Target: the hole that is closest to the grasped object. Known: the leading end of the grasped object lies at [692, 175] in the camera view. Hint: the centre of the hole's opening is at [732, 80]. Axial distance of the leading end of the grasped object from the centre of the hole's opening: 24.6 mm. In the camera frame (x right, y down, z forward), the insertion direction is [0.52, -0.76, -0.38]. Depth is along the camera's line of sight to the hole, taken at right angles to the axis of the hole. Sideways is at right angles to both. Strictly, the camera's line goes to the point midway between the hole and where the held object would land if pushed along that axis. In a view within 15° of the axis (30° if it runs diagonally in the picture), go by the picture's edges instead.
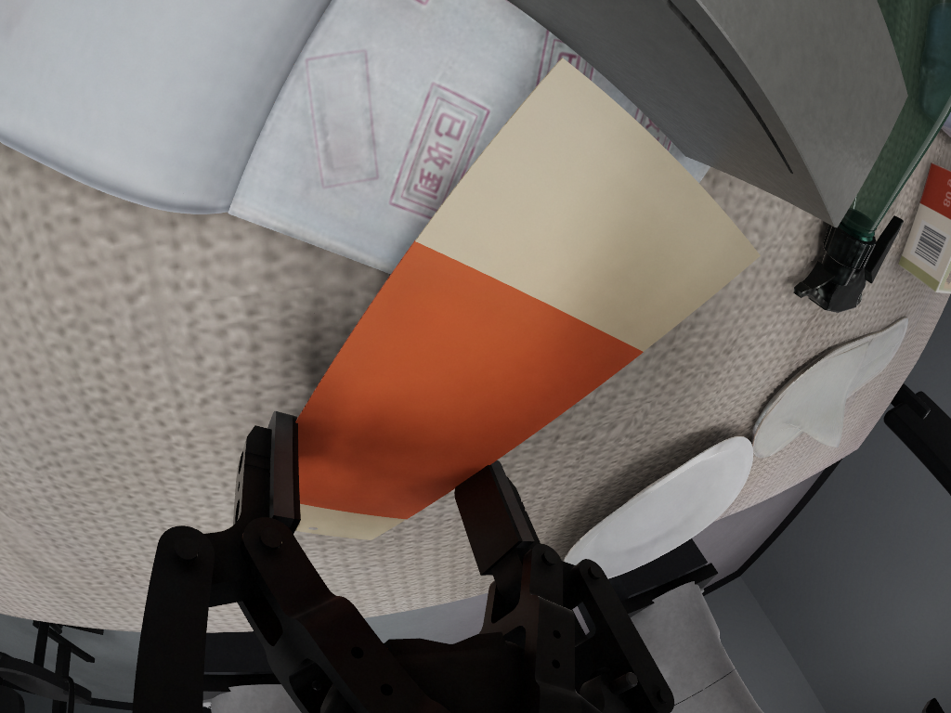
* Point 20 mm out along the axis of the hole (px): [685, 152]
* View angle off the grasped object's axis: 90°
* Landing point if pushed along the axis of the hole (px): [754, 80]
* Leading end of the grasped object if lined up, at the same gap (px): [672, 169]

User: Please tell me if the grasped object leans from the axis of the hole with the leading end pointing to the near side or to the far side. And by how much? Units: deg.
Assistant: Near side, 13°

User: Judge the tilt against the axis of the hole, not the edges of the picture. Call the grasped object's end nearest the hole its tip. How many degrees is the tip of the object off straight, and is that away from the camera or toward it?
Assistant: 13°, toward the camera

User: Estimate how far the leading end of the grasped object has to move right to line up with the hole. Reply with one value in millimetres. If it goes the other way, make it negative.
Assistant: -4

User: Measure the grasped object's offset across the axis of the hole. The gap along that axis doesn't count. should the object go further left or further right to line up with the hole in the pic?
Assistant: further left

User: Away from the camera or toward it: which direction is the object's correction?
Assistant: Away from the camera.

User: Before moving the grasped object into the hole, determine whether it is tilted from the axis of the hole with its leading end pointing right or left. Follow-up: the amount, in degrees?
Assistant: Right, 11°

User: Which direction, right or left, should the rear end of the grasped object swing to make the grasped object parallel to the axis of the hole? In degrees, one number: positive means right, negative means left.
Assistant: 11
